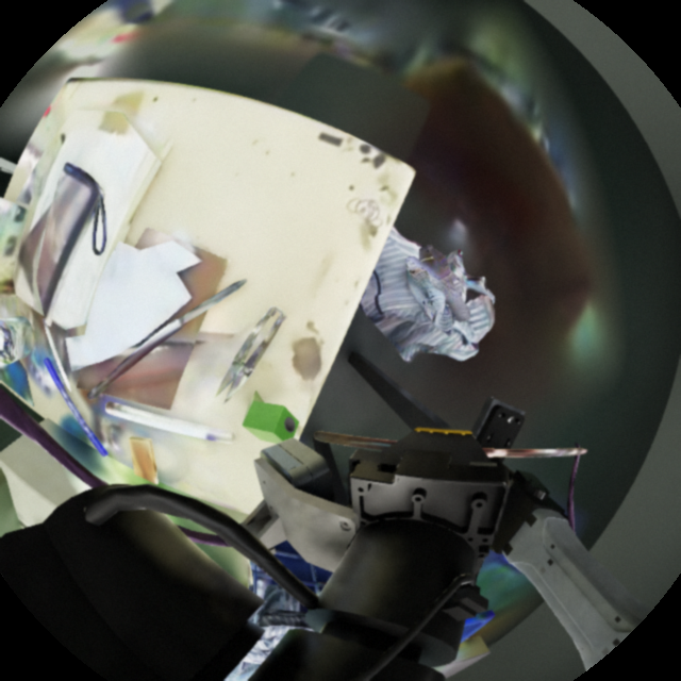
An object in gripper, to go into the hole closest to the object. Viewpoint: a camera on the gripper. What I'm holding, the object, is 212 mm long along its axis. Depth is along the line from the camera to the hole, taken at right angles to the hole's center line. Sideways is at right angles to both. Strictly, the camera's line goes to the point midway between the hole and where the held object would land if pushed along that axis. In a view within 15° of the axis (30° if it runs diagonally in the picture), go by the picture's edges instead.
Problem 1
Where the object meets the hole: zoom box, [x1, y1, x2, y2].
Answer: [250, 370, 360, 480]
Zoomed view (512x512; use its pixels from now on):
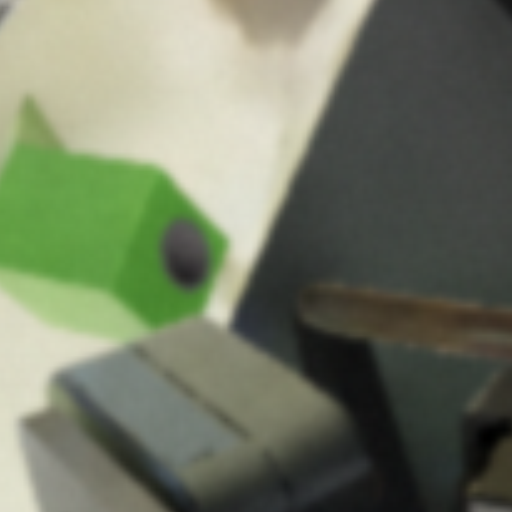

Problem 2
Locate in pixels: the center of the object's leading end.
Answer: (308, 304)

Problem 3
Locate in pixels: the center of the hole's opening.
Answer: (186, 255)

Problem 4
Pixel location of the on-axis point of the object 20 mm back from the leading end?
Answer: (410, 321)

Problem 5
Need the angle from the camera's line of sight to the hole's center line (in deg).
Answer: 57

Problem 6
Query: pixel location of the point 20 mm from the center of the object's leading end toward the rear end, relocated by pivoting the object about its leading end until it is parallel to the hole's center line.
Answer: (411, 321)

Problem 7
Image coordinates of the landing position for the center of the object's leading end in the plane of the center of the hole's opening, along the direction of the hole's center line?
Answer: (176, 281)

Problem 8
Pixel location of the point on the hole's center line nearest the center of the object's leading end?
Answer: (318, 277)

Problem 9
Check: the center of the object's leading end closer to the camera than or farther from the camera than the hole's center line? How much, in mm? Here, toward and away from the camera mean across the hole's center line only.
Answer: 1.9 mm closer
